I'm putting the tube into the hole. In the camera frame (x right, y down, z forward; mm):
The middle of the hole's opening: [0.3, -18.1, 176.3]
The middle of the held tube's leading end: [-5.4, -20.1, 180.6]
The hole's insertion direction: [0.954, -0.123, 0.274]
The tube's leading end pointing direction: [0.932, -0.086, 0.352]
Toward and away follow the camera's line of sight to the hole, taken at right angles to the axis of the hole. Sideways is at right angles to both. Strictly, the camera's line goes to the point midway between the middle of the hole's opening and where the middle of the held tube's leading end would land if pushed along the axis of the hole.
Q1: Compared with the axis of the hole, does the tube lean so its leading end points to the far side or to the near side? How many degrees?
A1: 4° to the far side
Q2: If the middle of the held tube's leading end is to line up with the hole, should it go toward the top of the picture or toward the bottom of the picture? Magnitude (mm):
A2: 2 mm down
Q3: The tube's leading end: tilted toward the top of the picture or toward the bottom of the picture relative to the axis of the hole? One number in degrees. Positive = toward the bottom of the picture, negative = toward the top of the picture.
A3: +2
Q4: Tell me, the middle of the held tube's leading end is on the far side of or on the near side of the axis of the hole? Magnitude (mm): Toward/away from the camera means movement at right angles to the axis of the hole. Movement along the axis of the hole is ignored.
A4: 6 mm to the far side
